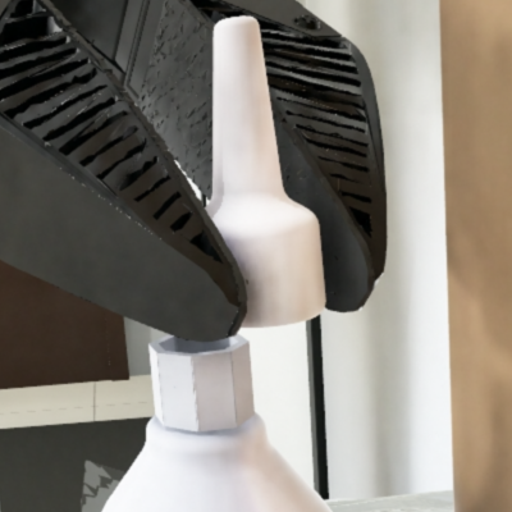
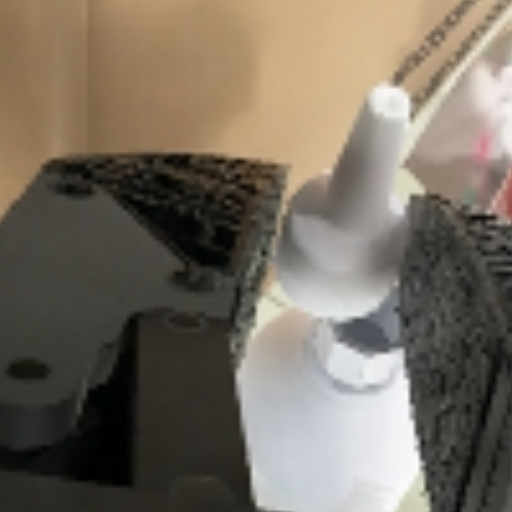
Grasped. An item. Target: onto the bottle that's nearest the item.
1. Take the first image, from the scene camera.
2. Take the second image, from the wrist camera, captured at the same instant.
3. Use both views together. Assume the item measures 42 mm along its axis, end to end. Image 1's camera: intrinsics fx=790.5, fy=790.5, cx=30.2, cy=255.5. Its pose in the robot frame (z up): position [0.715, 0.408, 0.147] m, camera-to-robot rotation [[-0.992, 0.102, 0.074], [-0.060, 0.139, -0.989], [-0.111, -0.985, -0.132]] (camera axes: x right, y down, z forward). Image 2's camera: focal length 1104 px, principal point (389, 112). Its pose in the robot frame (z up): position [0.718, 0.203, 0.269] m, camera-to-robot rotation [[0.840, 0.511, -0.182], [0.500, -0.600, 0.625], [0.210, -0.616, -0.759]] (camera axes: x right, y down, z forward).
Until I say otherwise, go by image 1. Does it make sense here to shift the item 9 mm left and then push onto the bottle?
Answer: Yes. It's already straight, so go ahead.
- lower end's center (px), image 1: (255, 313)
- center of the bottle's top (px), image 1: (197, 342)
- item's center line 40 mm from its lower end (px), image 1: (236, 35)
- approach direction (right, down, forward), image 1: [0.11, 0.99, 0.13]
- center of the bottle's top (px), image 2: (370, 314)
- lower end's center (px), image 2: (333, 268)
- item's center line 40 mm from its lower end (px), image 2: (386, 109)
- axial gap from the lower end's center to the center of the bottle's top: 4 mm
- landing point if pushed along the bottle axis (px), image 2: (329, 280)
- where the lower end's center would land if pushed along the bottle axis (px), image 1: (257, 338)
